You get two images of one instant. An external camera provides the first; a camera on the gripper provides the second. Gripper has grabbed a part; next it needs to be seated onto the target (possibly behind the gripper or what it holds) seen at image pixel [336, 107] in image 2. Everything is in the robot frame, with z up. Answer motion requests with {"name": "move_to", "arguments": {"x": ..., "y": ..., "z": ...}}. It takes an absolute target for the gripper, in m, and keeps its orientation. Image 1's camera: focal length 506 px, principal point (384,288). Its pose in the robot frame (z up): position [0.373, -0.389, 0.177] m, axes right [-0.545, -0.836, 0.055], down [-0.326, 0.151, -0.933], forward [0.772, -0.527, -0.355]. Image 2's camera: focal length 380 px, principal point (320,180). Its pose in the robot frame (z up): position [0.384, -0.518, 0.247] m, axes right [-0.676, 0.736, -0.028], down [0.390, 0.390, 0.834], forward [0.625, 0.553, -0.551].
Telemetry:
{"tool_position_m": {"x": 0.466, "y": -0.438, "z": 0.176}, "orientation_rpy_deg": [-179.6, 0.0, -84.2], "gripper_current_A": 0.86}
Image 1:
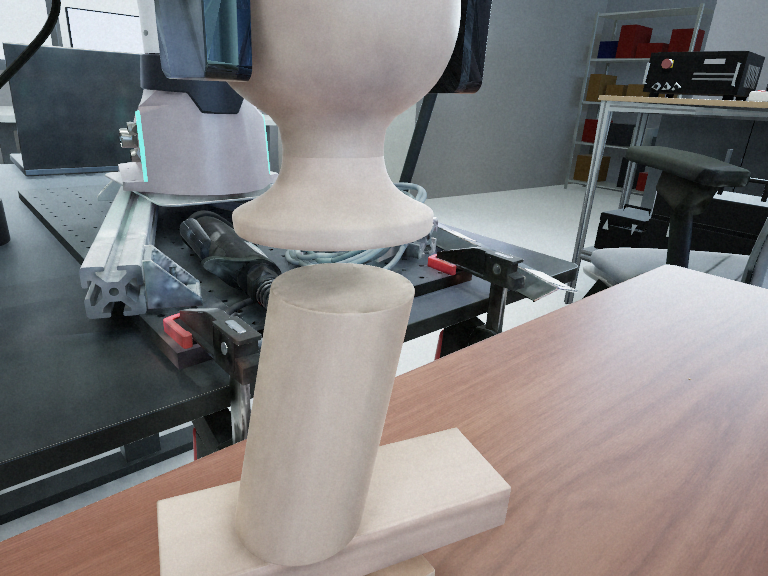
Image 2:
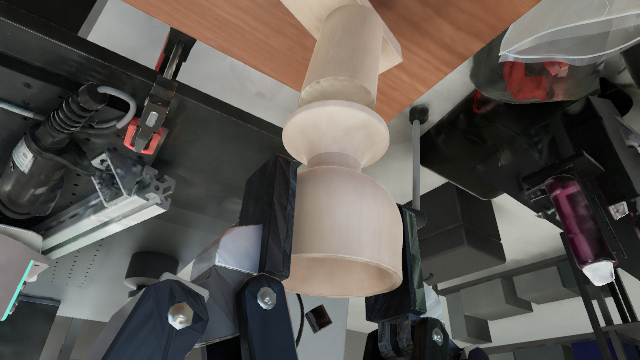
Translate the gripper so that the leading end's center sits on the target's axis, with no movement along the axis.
{"name": "move_to", "arguments": {"x": 0.464, "y": -0.439, "z": 0.176}}

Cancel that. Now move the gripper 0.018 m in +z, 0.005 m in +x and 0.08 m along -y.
{"name": "move_to", "arguments": {"x": 0.471, "y": -0.518, "z": 0.194}}

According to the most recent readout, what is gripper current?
0.86 A
